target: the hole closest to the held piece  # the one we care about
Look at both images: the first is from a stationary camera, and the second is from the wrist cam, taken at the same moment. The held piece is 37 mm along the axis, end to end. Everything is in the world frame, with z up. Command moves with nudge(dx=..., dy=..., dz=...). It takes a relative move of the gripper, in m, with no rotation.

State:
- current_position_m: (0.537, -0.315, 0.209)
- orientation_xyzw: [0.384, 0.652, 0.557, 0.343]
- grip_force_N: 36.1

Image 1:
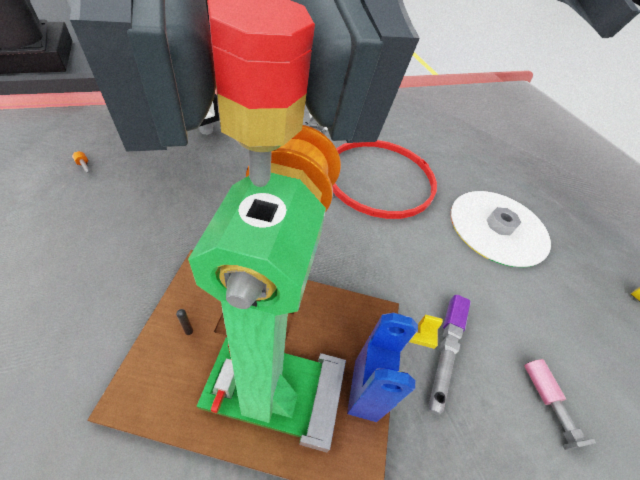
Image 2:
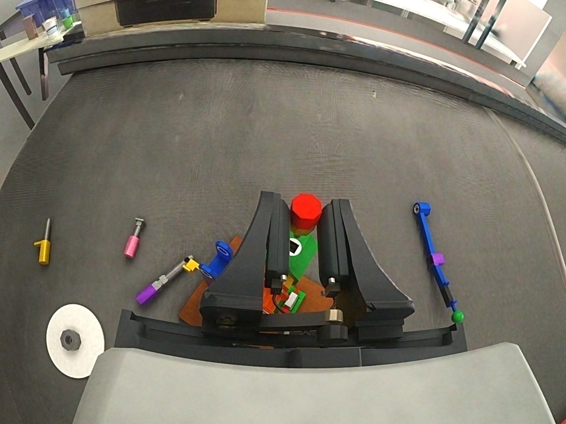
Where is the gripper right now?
(0.537, -0.315, 0.209)
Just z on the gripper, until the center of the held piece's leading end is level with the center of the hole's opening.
nudge(dx=0.000, dy=0.000, dz=-0.012)
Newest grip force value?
36.1 N
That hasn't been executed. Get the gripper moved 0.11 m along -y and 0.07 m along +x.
nudge(dx=0.070, dy=-0.110, dz=0.000)
